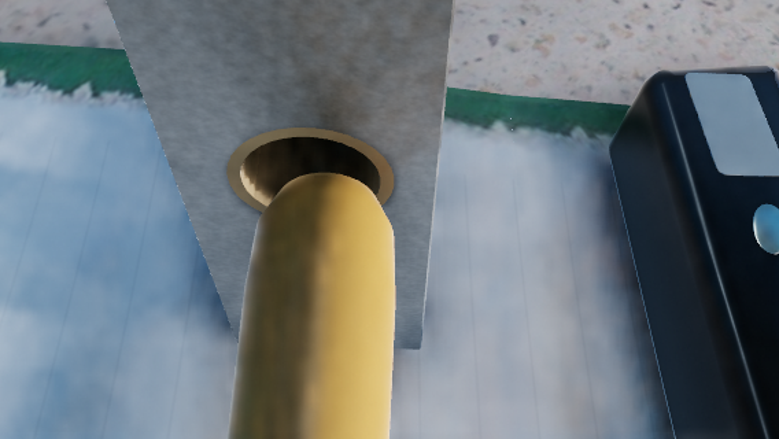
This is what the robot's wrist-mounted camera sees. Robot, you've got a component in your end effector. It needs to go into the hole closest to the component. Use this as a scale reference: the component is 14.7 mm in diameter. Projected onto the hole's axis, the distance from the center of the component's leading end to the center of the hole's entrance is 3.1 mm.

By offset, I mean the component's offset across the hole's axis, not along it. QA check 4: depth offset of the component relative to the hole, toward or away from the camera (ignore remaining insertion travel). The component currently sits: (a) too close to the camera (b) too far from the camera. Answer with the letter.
a

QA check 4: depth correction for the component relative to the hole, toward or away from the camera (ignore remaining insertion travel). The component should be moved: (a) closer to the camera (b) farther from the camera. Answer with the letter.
b

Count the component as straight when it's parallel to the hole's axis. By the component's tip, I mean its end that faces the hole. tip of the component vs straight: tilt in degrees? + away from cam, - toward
+8.2°

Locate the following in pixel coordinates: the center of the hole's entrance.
(310, 180)

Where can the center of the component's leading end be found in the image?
(327, 201)

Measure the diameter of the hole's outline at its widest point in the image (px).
140 px

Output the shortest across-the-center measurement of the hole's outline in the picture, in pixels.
80 px

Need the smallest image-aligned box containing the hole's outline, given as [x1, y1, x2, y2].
[240, 137, 380, 217]

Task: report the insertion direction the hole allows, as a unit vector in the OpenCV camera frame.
[0.03, -0.83, 0.56]

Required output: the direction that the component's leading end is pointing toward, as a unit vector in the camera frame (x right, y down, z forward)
[0.03, -0.74, 0.68]

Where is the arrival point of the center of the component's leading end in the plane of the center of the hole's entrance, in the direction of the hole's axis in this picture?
(329, 178)
